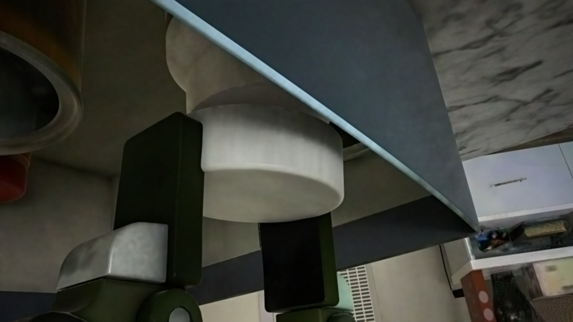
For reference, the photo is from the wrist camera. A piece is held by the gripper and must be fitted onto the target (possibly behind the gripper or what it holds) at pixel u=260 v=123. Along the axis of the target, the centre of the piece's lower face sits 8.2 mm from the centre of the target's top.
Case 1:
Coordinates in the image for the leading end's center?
(255, 145)
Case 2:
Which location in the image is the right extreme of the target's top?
(332, 117)
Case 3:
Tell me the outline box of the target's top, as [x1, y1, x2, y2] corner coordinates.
[188, 82, 332, 154]
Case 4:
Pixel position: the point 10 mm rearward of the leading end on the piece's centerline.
(253, 180)
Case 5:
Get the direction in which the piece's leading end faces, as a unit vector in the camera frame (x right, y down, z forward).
[0.02, -0.93, 0.38]
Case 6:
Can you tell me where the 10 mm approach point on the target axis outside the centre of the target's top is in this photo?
(263, 155)
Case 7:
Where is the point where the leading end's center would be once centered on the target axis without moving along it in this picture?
(263, 149)
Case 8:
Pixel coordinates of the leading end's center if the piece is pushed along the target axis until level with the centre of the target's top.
(252, 119)
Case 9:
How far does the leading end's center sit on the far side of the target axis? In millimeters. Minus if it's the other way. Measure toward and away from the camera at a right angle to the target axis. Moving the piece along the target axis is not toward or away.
-3
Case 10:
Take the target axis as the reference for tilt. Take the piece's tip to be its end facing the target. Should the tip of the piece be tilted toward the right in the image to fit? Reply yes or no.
no
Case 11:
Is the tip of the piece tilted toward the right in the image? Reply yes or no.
yes
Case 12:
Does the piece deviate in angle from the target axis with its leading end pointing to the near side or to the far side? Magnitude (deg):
2° to the near side
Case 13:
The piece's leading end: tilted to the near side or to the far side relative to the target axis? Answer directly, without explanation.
near side
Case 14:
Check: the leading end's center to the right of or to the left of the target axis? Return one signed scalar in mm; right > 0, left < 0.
-2
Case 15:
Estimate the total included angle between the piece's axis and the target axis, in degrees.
8
